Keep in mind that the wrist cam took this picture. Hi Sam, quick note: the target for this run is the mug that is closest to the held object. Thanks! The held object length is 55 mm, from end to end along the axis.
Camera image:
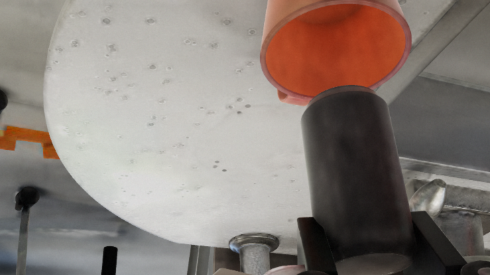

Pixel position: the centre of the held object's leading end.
(342, 107)
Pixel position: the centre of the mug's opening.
(334, 57)
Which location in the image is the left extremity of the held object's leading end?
(304, 113)
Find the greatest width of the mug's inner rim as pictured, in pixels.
142 px
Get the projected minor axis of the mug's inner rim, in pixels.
91 px
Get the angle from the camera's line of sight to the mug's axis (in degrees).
50.1°
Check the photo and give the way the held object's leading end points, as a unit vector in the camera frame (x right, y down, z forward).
[-0.06, -0.90, 0.44]
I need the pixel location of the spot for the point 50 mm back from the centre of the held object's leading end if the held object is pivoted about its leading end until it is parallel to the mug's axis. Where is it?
(361, 250)
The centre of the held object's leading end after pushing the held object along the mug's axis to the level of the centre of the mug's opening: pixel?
(331, 25)
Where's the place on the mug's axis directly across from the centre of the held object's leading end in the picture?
(345, 134)
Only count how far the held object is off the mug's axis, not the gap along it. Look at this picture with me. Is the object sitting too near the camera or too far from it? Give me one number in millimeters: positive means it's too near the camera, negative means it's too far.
+16.9 mm
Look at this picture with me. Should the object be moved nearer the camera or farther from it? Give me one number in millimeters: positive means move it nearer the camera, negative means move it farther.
-16.9 mm
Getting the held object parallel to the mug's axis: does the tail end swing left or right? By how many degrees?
left, 1.6°
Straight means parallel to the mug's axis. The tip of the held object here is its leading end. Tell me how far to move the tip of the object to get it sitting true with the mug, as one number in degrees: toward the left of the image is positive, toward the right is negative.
-1.6°
